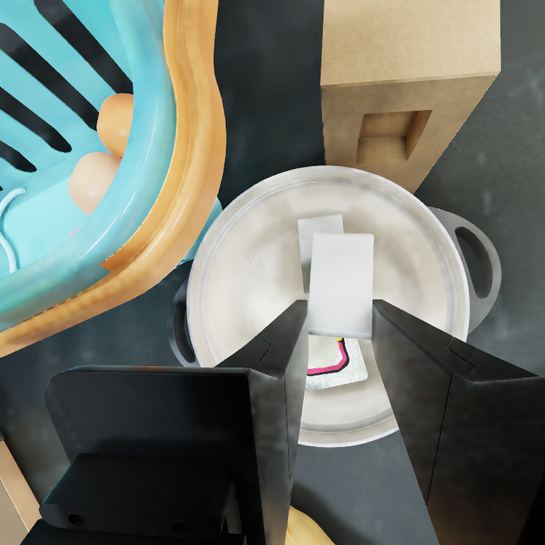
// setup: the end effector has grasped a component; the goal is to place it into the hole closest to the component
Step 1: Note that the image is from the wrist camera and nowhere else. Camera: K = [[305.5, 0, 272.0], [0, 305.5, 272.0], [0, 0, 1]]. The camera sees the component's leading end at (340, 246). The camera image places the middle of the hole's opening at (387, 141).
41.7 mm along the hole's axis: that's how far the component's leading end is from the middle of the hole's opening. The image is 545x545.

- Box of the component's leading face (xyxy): [313, 230, 373, 258]
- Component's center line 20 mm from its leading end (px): (338, 294)
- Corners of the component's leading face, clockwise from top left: (313, 230), (373, 232), (361, 258), (315, 256)
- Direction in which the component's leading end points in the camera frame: [0.08, -0.98, 0.19]
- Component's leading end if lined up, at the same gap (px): (385, 244)
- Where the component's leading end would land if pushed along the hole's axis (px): (344, 149)

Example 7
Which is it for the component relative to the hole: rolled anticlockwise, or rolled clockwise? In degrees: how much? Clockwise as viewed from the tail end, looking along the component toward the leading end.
2 deg clockwise

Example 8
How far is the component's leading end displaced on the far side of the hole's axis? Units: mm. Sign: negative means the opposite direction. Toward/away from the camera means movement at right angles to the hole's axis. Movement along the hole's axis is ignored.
3.8

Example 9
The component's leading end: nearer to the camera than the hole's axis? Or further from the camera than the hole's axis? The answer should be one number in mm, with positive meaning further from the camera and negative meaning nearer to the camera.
3.8

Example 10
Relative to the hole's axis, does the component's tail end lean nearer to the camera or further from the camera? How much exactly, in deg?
6 deg nearer
